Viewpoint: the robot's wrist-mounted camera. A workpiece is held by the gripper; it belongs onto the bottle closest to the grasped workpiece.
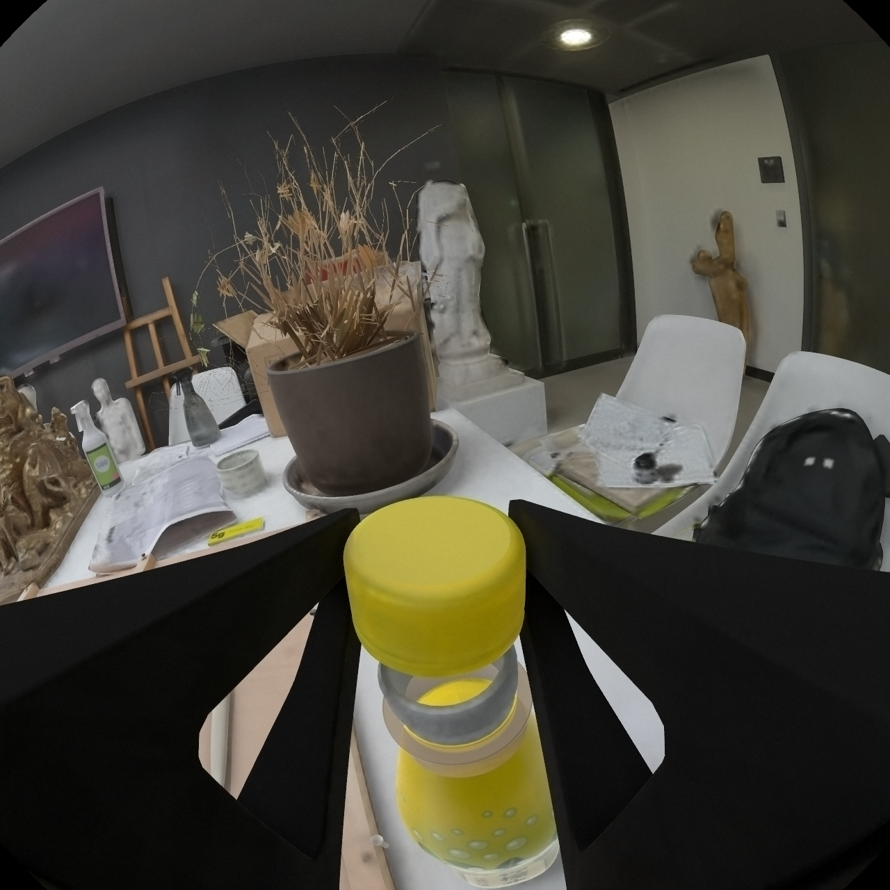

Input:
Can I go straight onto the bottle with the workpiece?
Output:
Not yet. Tilt the workpiece's rear end 7° left, pivoting on its leading end. Shift the workpiece 1.1 mm left and 4.9 mm to the near side. Then guide it straight on.

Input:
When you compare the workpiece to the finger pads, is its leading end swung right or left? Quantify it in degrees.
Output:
0°

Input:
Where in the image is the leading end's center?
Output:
[438, 613]

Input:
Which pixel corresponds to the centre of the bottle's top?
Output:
[444, 657]

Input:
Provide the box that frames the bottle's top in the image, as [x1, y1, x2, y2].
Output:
[378, 608, 512, 715]

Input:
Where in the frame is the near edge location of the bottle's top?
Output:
[460, 713]

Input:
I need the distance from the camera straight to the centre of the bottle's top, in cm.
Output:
8.0 cm

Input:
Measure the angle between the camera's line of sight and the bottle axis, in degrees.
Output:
37

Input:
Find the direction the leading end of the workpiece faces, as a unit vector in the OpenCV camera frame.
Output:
[0.04, 0.93, 0.37]

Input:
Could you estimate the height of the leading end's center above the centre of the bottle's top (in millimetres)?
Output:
7.3

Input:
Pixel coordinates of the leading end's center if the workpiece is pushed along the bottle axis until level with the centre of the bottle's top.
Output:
[444, 637]

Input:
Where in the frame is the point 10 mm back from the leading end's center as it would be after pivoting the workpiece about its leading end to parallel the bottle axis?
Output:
[429, 574]

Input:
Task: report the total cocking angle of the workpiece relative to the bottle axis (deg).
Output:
7
